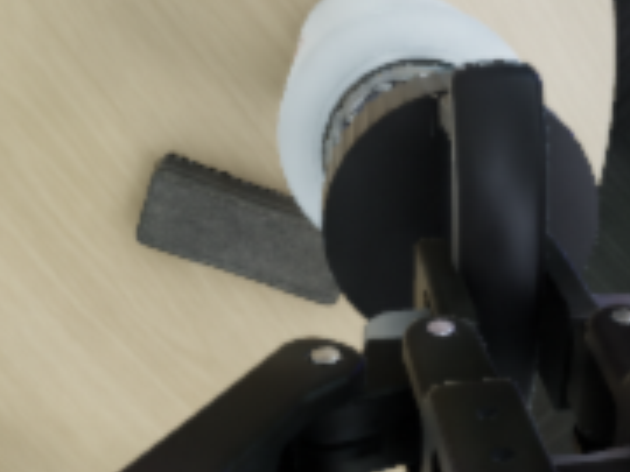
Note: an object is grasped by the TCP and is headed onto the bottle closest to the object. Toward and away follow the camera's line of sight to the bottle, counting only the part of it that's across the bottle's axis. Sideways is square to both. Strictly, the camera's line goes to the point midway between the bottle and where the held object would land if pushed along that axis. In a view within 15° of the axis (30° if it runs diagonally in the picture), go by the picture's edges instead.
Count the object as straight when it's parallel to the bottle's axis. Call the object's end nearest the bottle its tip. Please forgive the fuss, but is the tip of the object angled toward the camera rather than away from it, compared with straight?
Yes
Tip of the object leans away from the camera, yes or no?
No
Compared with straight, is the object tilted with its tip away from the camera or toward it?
It's tilted with its tip toward the camera.
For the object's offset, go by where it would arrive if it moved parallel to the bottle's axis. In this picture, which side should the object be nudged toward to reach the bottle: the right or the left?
It should be nudged toward the left.
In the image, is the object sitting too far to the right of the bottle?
Yes
